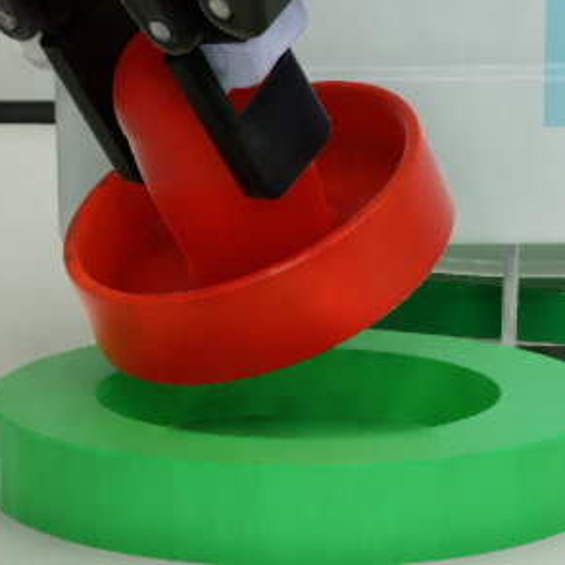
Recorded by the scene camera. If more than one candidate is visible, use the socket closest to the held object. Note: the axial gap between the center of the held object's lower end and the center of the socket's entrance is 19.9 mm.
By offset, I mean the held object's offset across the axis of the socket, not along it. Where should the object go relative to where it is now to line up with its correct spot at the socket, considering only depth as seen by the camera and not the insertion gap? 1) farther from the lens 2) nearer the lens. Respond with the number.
2

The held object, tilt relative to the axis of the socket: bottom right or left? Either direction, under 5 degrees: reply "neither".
right

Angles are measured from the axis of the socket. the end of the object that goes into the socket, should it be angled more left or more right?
left

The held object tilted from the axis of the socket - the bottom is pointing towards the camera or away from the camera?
away

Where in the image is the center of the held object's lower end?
(274, 271)

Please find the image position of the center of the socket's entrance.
(296, 389)

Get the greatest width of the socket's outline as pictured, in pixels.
406 px

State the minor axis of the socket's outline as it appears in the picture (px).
91 px

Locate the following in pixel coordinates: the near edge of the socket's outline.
(297, 438)

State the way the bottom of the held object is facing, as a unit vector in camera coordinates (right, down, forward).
[0.38, 0.78, 0.49]

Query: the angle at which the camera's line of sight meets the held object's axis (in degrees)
61 degrees

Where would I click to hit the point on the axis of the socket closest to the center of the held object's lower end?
(296, 287)

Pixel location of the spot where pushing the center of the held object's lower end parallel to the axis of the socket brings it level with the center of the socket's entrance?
(274, 371)
